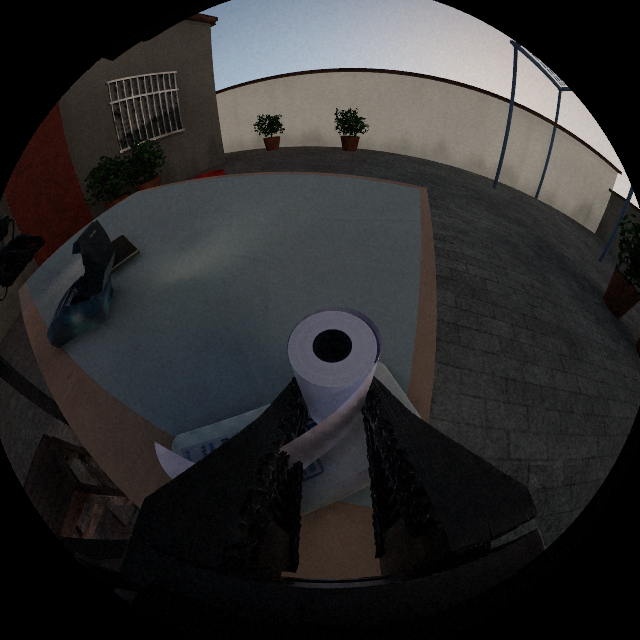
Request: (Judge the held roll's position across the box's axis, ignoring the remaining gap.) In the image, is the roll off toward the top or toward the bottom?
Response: Top
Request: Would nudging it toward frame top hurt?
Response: Yes
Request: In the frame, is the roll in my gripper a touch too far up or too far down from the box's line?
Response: up
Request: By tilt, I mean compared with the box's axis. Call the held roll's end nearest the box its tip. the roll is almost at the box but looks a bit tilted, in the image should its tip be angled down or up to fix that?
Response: its tip should be angled down.
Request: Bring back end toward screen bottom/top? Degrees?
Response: Toward screen top, 3°
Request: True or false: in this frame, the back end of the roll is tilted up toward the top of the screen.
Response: False
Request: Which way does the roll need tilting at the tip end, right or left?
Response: Left
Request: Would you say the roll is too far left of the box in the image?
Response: No
